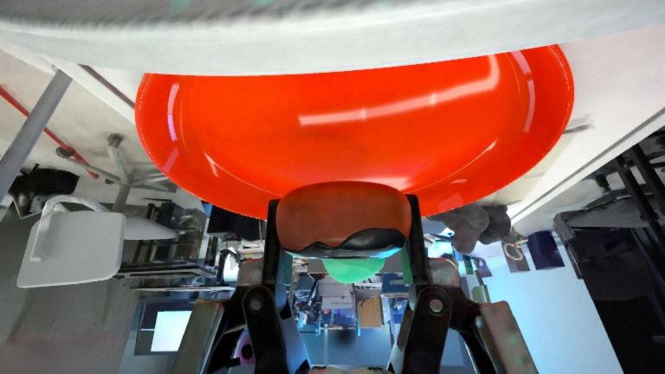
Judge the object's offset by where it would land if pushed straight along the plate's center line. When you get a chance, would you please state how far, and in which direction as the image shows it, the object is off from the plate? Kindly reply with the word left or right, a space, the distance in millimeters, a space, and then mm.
left 2 mm
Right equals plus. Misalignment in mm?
-2 mm
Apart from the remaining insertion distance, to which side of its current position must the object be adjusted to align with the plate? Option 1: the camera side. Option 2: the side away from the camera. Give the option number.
2
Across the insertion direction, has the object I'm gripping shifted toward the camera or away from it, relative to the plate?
It has shifted toward the camera.
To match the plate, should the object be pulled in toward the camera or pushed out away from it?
Pushed out
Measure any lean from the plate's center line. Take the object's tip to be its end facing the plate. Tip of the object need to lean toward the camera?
No
